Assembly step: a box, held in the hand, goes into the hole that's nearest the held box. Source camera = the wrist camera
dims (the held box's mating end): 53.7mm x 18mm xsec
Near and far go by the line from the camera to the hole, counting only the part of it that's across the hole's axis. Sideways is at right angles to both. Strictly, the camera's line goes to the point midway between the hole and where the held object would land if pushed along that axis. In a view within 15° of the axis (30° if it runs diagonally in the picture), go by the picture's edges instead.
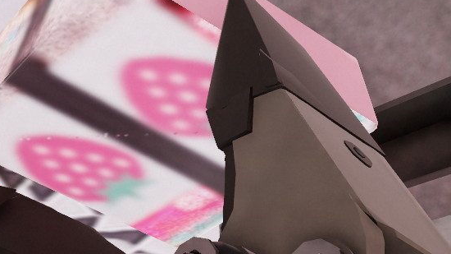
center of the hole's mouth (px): [347, 161]
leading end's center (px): [264, 160]
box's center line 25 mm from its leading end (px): [178, 104]
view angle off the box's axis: 51 deg
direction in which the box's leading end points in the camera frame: [0.75, 0.49, 0.45]
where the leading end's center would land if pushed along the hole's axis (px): [336, 204]
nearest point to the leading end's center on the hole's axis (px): [278, 114]
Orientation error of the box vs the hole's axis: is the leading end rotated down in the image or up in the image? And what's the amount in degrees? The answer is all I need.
down, 1 deg
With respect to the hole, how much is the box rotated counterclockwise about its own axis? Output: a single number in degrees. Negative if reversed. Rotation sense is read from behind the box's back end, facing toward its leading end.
9
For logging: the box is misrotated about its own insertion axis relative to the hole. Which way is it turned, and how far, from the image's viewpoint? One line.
counterclockwise 9 degrees
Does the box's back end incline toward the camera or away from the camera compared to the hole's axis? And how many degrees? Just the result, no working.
away, 6 deg
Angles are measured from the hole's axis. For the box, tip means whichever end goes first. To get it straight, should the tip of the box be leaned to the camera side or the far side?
Lean it 6° to the far side.
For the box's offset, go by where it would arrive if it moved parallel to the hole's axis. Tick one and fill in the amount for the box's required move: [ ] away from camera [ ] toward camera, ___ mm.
Away from camera, 4.0 mm
